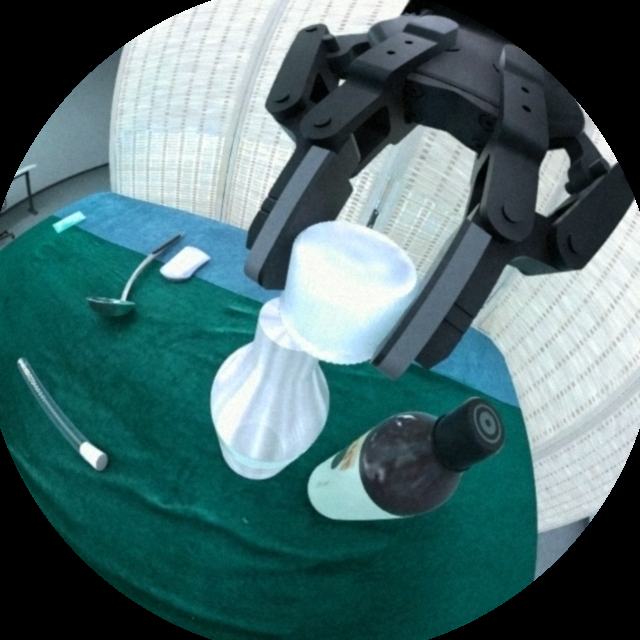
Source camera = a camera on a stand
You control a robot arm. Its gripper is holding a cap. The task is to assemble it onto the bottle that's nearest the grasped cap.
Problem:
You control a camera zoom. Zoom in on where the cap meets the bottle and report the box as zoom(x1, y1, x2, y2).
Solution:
zoom(230, 180, 480, 430)
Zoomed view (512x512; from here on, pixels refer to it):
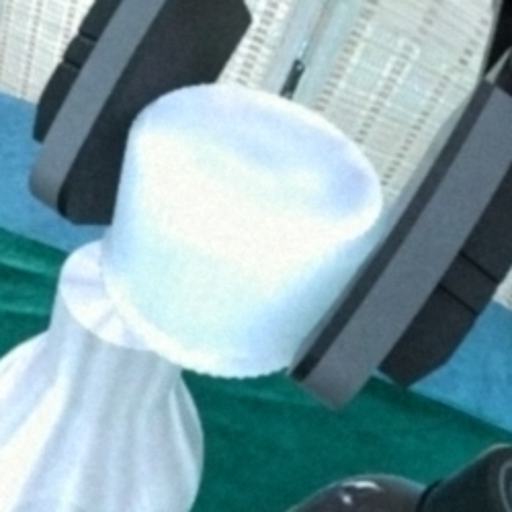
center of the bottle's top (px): [136, 288]
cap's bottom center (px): [219, 270]
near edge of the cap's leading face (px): [187, 369]
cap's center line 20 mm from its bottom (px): [264, 162]
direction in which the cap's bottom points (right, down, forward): [-0.21, 0.60, 0.77]
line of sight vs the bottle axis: 46°
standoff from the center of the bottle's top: 0.013 m
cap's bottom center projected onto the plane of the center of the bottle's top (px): [190, 328]
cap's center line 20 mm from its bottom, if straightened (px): [275, 154]
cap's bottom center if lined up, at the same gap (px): [156, 227]
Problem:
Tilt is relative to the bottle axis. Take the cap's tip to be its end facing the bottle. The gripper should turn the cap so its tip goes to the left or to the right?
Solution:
So the tip goes to the left.
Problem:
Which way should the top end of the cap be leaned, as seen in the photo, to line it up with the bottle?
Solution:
Right
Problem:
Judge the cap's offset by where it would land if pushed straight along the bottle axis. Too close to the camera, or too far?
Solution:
Too close.
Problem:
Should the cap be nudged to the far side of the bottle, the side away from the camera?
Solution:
Yes
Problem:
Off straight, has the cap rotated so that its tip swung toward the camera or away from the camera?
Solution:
Away from the camera
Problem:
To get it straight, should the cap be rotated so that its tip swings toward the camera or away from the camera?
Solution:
Toward the camera
